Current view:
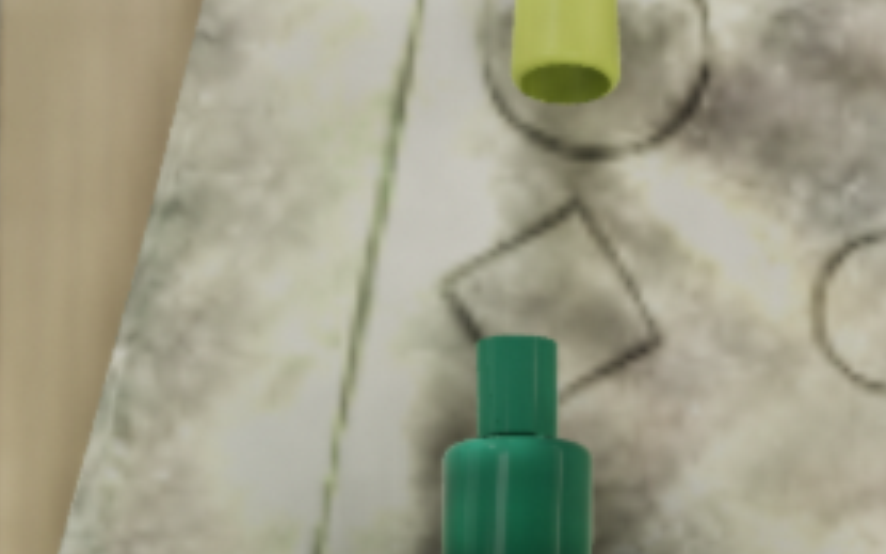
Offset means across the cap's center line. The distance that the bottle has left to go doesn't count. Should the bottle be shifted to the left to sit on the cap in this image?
No
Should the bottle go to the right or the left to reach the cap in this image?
The right
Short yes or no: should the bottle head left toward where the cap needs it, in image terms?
No
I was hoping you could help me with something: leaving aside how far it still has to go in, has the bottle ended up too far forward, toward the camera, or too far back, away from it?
forward
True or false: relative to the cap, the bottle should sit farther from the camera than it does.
True
